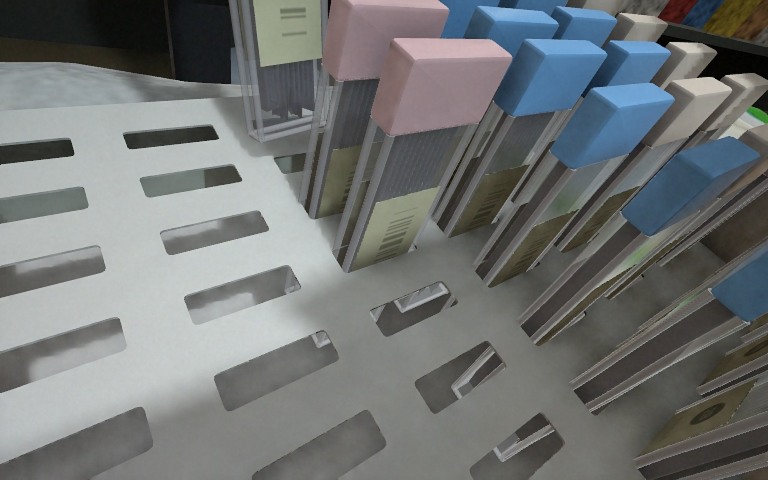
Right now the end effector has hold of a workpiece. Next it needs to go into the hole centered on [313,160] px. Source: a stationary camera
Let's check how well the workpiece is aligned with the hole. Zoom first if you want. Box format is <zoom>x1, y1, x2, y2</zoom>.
<zoom>190, 0, 430, 240</zoom>
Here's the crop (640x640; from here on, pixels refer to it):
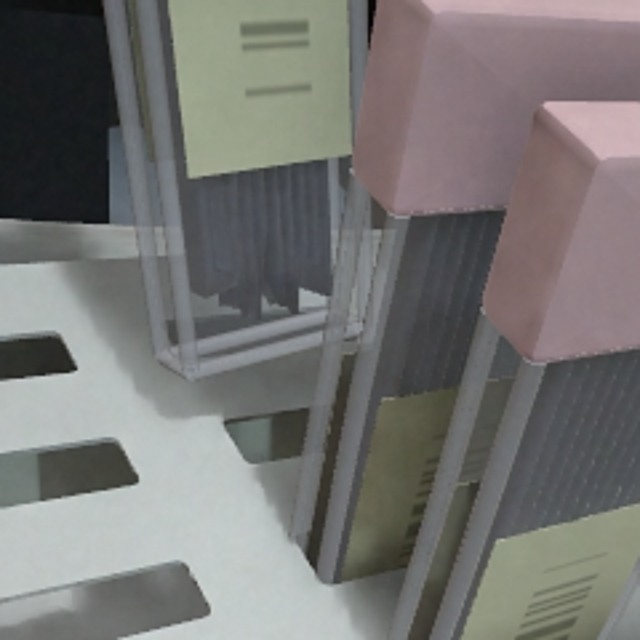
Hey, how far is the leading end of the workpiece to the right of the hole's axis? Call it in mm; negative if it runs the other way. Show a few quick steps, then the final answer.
Leading end at [269, 347], hole at [330, 427]
Gap along the axis ≈ 6.1 mm
Pushed straight in, it lands at [261, 407]
Its miss has a component of 70.9 px to the left
Scale that way ≈ 11.96 px/mm
Offset = 70.9 / 11.96 = 5.9 mm
Answer: -5.9
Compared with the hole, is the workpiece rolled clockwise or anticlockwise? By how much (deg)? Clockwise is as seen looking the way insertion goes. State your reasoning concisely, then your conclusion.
Across its leading end, its midline runs from [170, 374] to [356, 324]
Matched to the hole, that would run from [159, 366] to [367, 330]
So it's rolled about 11° anticlockwise
Answer: Anticlockwise, 11°
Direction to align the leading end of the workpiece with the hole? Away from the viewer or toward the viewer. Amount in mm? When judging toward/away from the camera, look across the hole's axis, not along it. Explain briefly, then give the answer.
Leading end at [269, 347], hole at [330, 427]
Gap along the axis ≈ 6.1 mm
Pushed straight in, it lands at [261, 407]
Its miss has a component of 6.5 px away from the viewer
Scale that way ≈ 7.23 px/mm
Offset = 6.5 / 7.23 = 0.9 mm
Answer: Toward, 0.9 mm
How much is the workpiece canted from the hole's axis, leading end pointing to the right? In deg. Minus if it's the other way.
11
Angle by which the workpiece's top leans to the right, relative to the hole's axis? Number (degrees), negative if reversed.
-11
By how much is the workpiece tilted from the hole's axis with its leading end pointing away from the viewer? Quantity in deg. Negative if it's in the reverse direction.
-13
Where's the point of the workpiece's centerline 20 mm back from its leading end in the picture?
[247, 72]
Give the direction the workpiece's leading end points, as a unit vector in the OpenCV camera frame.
[-0.06, 0.80, 0.59]
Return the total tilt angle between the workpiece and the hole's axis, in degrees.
17°
